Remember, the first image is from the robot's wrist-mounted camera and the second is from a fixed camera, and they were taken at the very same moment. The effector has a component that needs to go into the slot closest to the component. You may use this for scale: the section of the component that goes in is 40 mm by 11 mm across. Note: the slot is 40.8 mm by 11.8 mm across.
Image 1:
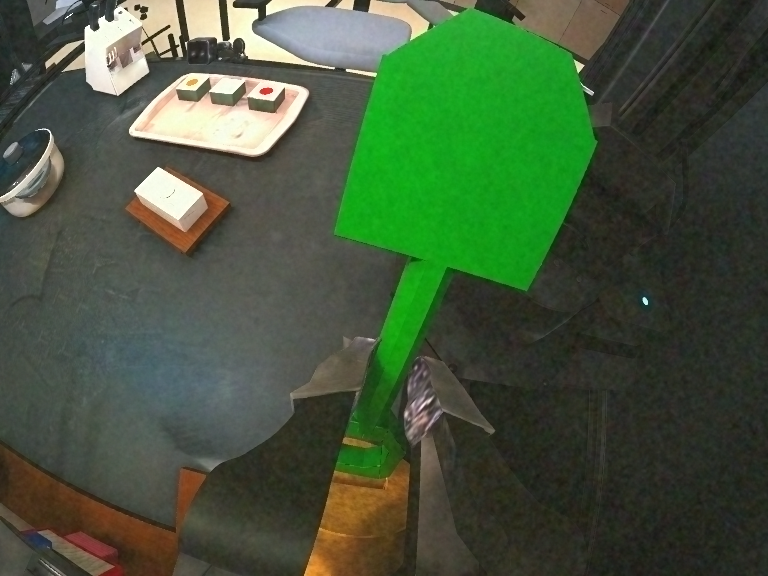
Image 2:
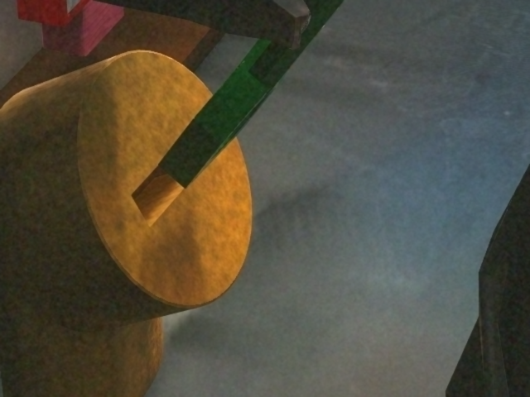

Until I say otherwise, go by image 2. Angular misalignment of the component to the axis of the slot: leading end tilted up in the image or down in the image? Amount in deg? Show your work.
Leading end at (197, 151)
50 mm back along its center line: (275, 53)
If it were straight, that would be at (328, 110)
The difference has a component of 69.7 px up in the image
At about 3.44 px/mm, that's 69.7 / 3.44 = 20.3 mm
Its tail end leans asin(20.3 / 50) = 24° that way, so its leading end points down in the image
So: down, 24°
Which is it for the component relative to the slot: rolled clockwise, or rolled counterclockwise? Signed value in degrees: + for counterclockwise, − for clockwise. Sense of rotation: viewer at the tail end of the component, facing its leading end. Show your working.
Across its leading end, its midline runs from (184, 139) to (211, 162)
Matched to the slot, that would run from (183, 139) to (211, 162)
So it's rolled about 1° clockwise
So: -1
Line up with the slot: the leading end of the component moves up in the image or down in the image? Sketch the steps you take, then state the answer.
Leading end at (197, 151), slot at (170, 177)
Gap along the axis ≈ 12.3 mm
Pushed straight in, it lands at (167, 160)
Its miss has a component of 17.2 px up in the image
Scale that way ≈ 3.21 px/mm
Offset = 17.2 / 3.21 = 5.4 mm
So: down
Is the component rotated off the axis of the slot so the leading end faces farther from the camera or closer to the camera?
farther
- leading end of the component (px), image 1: (346, 463)
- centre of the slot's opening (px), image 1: (348, 477)
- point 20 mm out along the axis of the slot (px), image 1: (355, 446)
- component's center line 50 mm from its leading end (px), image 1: (373, 402)
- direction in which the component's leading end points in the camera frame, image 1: [-0.27, 0.82, 0.51]
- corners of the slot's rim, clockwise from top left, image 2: (190, 129), (208, 160), (149, 227), (130, 195)
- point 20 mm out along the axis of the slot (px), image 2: (220, 162)
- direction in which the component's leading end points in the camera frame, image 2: [-0.47, 0.55, 0.69]
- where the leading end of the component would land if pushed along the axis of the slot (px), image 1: (342, 482)
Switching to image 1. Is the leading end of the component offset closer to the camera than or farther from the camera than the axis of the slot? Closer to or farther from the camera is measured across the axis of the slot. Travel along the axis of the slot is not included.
closer
